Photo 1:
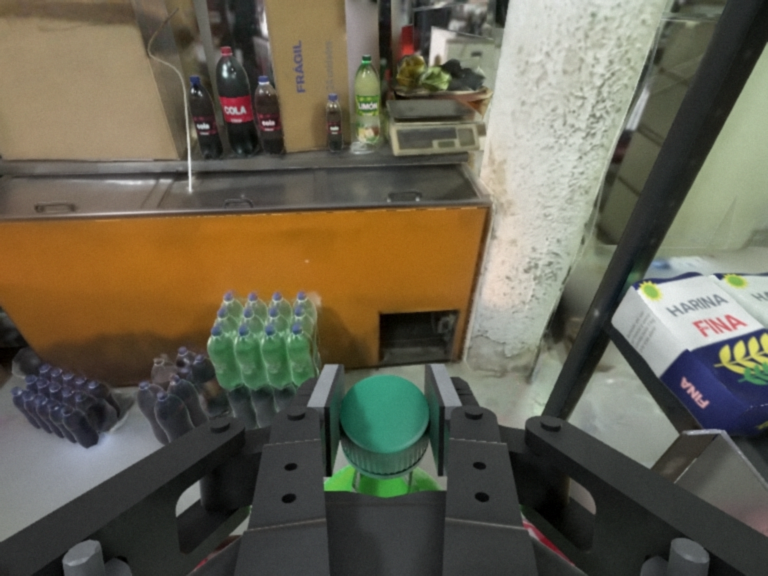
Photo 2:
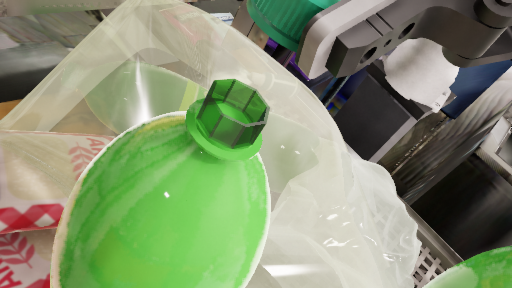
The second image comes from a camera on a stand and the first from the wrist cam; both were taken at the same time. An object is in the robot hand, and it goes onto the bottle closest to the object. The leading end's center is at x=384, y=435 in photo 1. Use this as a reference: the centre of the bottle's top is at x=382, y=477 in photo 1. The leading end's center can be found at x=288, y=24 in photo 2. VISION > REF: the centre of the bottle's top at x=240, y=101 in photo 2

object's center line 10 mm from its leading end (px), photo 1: x=384, y=420
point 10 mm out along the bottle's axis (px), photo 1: x=383, y=465
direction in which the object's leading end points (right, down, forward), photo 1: [0.00, 0.77, 0.64]
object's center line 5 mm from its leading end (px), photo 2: x=296, y=12
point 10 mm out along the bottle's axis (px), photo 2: x=251, y=82
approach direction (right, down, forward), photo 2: [-0.43, 0.63, 0.65]
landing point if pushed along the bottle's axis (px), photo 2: x=244, y=99
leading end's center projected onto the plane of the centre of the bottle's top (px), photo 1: x=383, y=484
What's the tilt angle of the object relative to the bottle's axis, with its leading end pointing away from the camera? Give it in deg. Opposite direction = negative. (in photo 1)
2
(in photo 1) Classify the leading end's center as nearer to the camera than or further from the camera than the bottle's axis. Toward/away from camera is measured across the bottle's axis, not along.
nearer
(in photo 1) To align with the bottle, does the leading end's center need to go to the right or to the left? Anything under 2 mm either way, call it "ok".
ok
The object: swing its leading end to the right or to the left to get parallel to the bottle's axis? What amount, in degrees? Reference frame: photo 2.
2° right
